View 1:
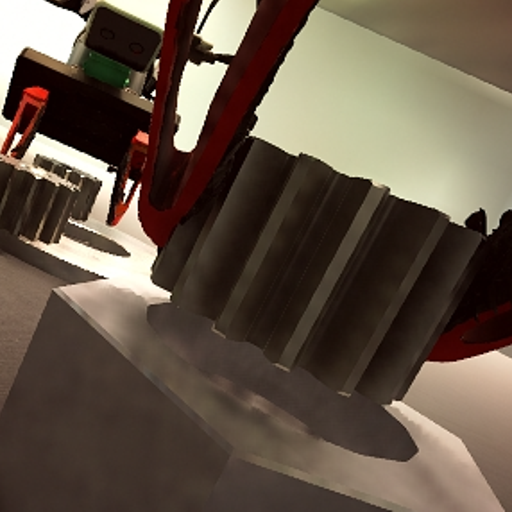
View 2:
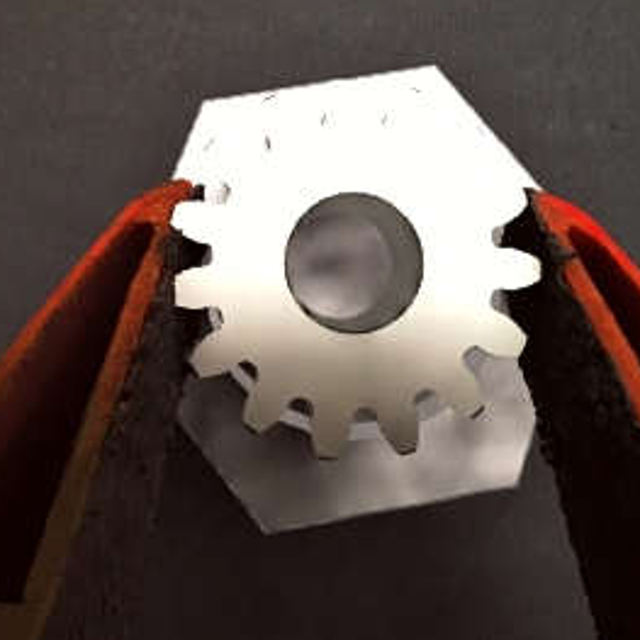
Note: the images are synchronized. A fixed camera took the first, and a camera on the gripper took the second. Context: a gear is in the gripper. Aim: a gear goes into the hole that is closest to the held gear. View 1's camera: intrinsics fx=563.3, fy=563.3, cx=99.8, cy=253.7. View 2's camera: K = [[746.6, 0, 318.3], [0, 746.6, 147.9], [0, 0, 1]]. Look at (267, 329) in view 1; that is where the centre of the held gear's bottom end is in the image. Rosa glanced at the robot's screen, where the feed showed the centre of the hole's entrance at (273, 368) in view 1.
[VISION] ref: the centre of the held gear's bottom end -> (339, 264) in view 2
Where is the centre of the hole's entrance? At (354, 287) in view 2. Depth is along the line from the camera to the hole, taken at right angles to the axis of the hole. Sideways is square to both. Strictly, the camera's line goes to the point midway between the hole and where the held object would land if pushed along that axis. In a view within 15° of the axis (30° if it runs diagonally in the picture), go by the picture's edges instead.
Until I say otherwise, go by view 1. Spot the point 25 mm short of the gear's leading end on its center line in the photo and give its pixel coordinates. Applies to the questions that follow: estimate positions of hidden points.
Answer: (341, 187)
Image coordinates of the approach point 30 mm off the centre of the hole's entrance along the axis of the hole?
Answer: (364, 193)
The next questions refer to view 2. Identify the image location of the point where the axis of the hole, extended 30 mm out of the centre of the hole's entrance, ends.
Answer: (375, 293)
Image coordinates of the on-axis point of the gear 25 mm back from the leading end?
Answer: (354, 261)
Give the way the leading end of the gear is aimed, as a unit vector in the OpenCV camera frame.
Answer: [-0.04, 0.17, 0.99]
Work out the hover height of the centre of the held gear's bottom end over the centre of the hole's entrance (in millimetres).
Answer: 4.7 mm
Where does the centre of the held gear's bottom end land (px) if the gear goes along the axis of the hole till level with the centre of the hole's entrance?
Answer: (337, 264)
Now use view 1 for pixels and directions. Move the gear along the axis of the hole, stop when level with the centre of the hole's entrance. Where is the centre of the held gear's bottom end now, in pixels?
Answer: (254, 354)
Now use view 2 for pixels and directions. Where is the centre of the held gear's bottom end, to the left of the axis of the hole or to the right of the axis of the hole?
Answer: Left
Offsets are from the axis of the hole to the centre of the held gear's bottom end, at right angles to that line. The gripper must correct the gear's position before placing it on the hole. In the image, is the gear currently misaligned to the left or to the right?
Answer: To the left
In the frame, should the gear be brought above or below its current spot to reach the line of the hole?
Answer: Below
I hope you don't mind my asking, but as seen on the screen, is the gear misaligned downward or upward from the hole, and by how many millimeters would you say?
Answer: Upward, 3.3 mm
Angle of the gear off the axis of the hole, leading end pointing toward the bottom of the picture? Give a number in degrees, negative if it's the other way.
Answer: 0
